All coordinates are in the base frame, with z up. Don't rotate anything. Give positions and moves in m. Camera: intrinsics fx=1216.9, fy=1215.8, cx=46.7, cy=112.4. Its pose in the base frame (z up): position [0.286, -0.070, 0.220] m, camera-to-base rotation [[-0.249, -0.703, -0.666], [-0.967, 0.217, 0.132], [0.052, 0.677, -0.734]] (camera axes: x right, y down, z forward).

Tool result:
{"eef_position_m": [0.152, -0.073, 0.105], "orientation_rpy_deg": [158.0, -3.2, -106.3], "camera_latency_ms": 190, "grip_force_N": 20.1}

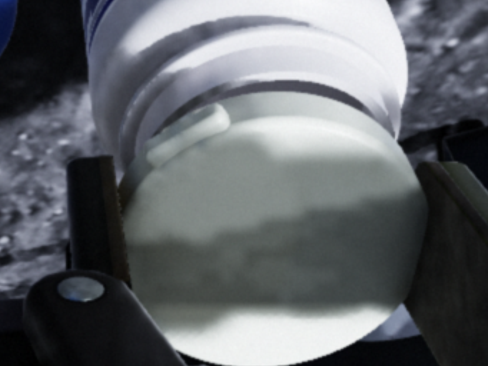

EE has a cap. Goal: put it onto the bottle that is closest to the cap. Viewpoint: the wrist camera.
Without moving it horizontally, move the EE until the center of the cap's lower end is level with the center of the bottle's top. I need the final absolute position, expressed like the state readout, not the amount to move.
[0.152, -0.073, 0.098]
